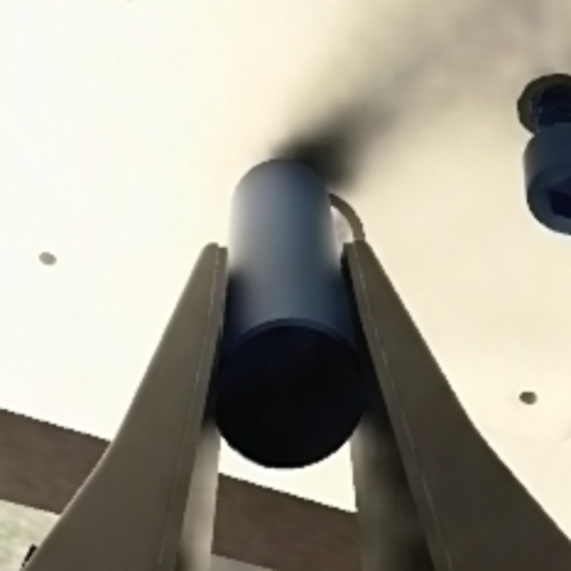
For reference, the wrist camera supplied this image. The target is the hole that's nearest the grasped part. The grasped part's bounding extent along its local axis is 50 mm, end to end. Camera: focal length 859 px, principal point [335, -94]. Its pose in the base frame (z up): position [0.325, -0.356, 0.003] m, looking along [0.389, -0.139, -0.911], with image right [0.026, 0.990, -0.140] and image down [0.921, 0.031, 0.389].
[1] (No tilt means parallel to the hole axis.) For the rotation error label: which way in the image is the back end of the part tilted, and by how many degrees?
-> Right, 8°

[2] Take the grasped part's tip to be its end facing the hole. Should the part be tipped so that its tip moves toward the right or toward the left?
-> Its tip should move toward the right.

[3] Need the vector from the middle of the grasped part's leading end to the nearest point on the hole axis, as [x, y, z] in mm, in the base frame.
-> [10.5, 2.4, 0.0]

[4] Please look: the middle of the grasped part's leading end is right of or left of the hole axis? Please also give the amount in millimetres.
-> left, 4.8 mm

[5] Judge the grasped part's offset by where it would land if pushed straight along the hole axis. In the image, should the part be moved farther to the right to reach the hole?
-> Yes

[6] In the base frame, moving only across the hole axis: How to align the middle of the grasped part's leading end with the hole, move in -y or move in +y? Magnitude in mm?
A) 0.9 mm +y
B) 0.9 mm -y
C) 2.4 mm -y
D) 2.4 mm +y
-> D

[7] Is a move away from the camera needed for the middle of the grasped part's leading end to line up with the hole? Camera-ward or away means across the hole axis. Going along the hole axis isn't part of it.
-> yes

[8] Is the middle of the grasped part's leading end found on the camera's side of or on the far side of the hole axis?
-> camera's side

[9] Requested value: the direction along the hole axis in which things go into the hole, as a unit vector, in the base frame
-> [0.00, 0.00, -1.00]

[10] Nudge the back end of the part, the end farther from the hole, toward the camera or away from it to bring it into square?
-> Away from it

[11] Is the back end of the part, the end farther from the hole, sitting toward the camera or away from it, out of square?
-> Toward the camera

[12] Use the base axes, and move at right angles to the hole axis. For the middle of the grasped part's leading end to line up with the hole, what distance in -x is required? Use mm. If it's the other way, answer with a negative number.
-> -10.5
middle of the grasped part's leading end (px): [280, 206]
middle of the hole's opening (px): [303, 235]
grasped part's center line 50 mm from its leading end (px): [289, 396]
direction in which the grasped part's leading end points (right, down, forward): [-0.08, -0.04, 1.00]
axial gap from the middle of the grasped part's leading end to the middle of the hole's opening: 5.0 mm
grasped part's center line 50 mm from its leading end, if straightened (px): [186, 537]
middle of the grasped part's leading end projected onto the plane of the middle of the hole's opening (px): [286, 184]
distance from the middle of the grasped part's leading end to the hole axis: 10.7 mm
